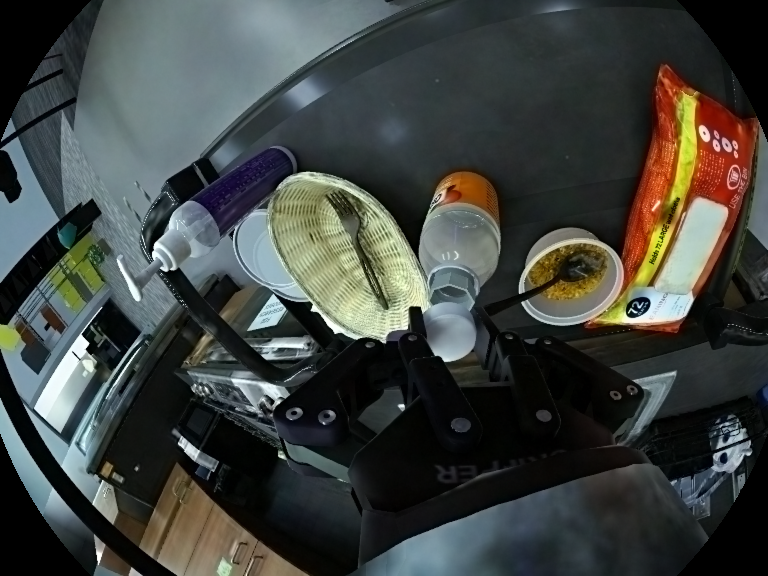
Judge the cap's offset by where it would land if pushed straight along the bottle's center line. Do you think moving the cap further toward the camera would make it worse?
No
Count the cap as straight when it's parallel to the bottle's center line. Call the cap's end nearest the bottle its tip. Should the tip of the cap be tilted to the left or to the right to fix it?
The tip should be tilted to the right.
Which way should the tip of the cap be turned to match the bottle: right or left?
Right
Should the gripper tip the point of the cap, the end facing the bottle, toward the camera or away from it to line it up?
Toward the camera
